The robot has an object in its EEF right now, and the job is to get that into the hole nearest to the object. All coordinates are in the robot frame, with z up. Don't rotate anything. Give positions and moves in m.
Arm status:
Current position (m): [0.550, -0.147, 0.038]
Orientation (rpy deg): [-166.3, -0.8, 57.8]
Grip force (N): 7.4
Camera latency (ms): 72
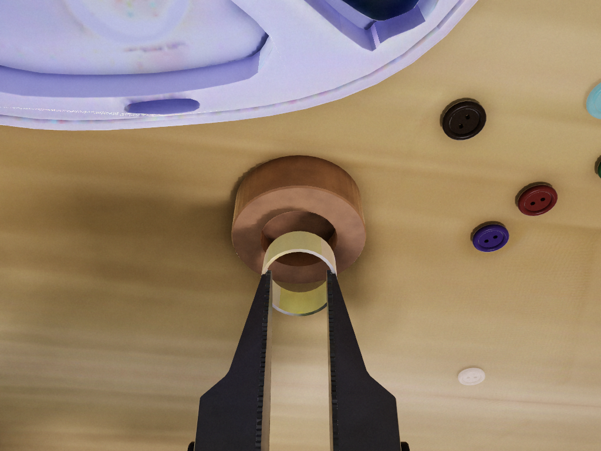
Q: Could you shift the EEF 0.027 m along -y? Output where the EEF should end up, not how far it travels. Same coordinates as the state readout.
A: [0.550, -0.174, 0.038]
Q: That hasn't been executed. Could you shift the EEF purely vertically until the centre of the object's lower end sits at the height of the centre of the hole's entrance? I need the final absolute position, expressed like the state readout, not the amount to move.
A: [0.550, -0.147, 0.028]
